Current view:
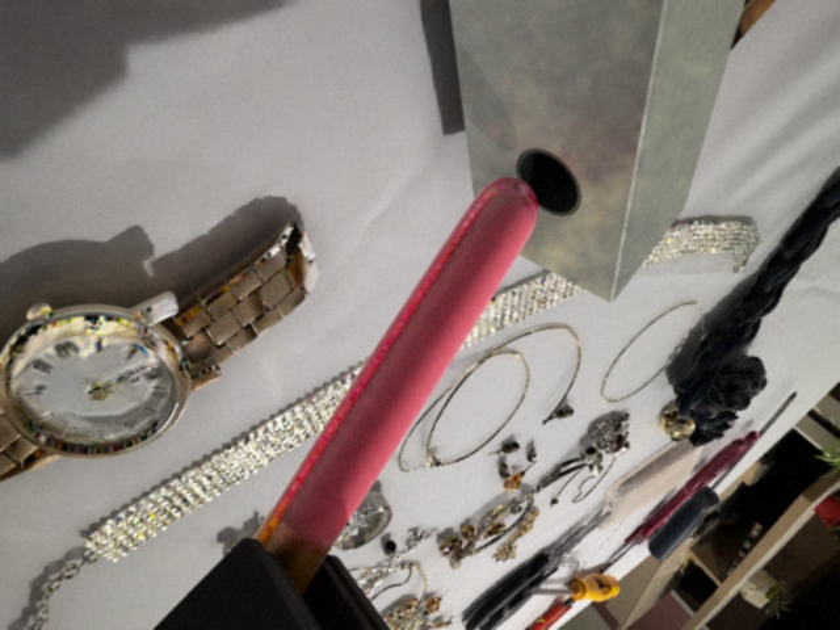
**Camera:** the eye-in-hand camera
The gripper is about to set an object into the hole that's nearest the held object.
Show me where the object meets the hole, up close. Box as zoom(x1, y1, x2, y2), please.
zoom(290, 60, 640, 410)
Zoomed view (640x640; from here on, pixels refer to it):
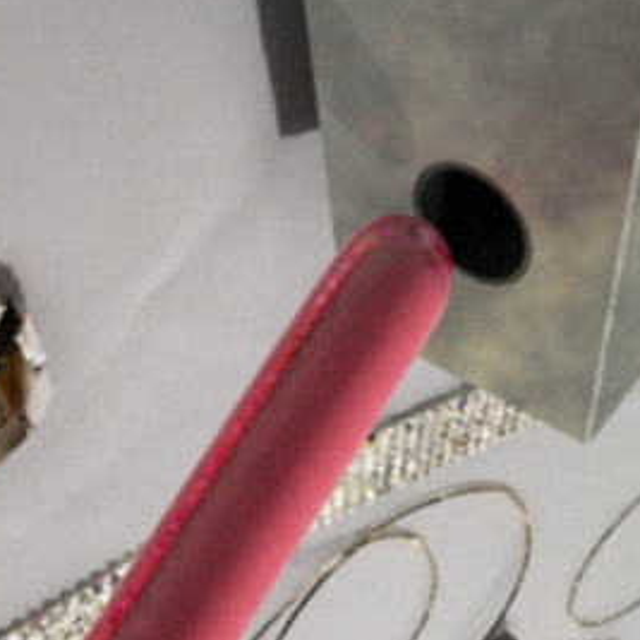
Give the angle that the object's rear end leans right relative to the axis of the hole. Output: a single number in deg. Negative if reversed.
8
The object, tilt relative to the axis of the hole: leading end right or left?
Left
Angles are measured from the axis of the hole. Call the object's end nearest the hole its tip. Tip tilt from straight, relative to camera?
8° toward the camera.
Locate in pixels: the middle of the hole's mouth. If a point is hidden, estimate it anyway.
(470, 226)
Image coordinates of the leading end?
(425, 228)
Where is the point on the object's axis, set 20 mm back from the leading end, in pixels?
(319, 392)
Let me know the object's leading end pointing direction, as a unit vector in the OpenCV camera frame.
[0.54, -0.82, 0.19]
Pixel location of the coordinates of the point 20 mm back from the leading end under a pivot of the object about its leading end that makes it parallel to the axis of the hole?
(302, 365)
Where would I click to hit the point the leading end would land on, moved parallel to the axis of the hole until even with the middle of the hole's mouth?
(447, 204)
